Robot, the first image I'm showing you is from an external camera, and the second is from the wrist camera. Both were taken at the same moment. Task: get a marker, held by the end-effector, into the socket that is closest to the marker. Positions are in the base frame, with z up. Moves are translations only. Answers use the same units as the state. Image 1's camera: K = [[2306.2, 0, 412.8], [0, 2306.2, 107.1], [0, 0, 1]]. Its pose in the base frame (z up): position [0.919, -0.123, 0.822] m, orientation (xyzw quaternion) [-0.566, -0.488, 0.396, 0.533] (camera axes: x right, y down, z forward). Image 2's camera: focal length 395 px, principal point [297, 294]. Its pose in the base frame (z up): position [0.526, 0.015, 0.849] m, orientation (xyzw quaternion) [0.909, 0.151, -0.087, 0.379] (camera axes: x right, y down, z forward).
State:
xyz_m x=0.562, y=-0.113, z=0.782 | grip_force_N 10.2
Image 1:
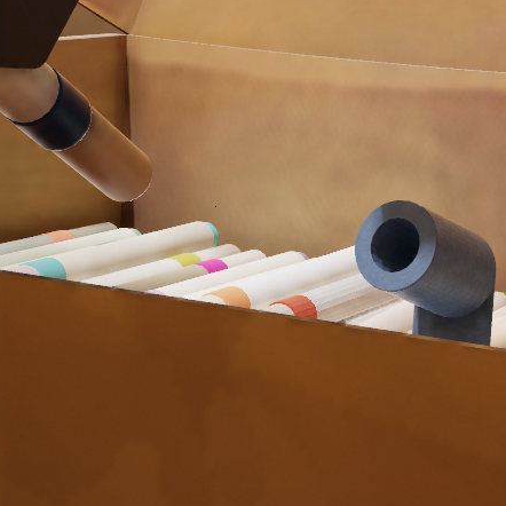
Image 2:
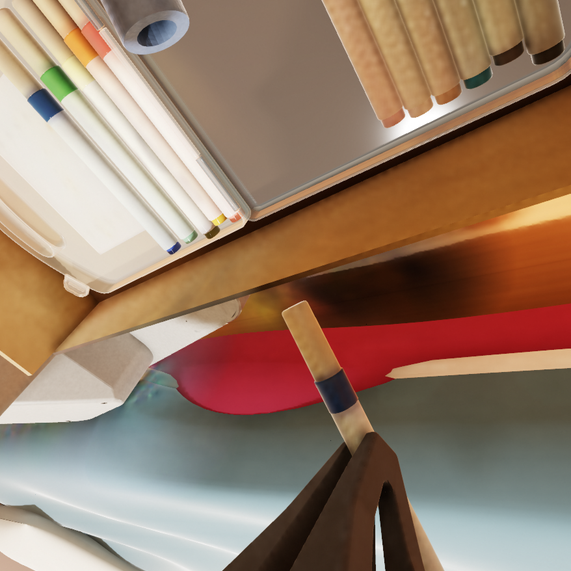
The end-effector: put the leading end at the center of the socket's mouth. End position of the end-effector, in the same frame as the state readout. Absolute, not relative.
x=0.503, y=-0.052, z=0.761
